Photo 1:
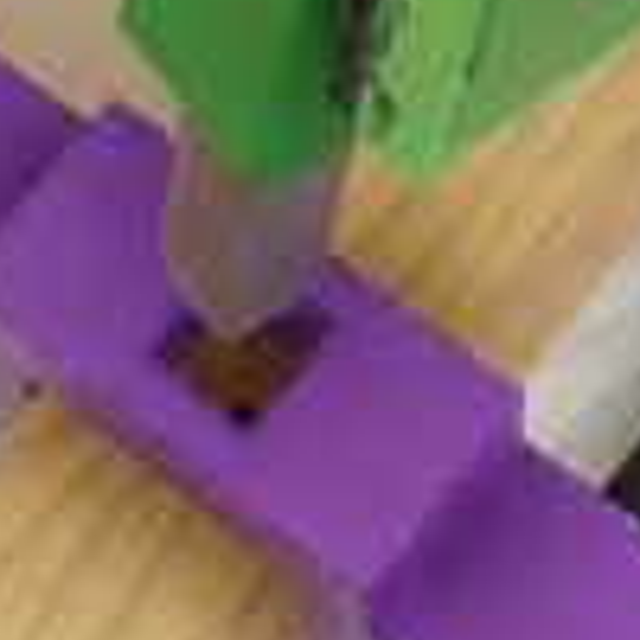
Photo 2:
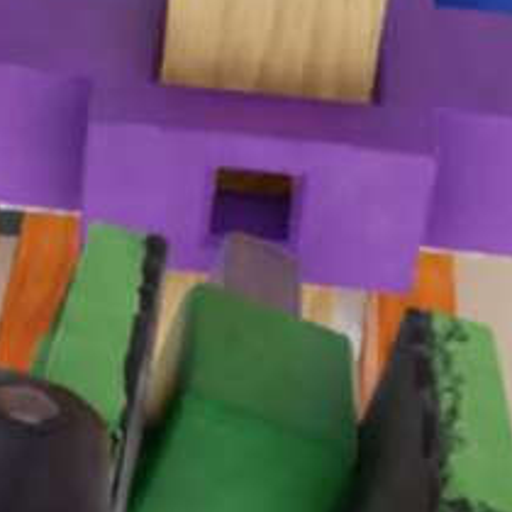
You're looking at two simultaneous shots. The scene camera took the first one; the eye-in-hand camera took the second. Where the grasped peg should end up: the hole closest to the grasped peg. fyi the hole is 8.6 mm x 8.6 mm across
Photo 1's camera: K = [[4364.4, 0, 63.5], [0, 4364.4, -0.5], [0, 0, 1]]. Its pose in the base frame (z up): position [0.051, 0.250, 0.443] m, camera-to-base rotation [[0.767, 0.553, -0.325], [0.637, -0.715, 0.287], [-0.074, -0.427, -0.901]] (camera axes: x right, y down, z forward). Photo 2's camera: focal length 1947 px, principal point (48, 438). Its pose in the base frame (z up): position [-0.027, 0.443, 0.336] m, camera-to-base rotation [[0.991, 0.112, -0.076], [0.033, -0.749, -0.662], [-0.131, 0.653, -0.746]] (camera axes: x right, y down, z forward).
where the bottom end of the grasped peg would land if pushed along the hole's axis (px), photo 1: (235, 346)

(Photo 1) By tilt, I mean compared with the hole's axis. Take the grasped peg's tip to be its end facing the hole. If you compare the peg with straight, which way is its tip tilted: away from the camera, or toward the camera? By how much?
Toward the camera, 9.9 degrees

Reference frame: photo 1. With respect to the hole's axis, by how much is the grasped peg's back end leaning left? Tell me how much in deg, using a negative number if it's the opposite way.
-9.7

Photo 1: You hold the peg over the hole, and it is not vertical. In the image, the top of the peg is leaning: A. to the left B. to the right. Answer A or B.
B

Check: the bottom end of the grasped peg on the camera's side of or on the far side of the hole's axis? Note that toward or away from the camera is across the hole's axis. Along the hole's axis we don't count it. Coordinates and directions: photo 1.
camera's side

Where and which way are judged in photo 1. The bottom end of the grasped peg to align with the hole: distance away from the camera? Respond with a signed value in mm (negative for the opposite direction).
0.7
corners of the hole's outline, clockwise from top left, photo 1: (223, 247), (330, 326), (245, 428), (137, 348)
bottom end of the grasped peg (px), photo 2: (251, 261)
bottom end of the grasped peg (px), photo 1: (231, 301)
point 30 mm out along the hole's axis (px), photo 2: (234, 392)

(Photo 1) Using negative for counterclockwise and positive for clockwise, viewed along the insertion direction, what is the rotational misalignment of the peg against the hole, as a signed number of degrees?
+15.7°

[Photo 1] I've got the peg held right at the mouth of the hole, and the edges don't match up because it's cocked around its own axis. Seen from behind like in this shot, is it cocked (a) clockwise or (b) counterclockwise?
a
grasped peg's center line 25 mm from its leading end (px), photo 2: (244, 364)
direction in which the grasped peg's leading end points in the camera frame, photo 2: [0.12, -0.46, 0.88]
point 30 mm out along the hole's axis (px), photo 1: (215, 163)
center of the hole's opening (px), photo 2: (251, 210)
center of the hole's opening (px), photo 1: (234, 337)
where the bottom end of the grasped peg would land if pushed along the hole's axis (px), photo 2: (255, 214)
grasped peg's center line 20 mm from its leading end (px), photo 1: (266, 131)
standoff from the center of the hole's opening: 8.3 mm

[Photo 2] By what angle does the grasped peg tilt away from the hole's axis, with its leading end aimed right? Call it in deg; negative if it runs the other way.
-0.4

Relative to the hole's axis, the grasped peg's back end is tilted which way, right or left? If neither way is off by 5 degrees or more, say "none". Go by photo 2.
none
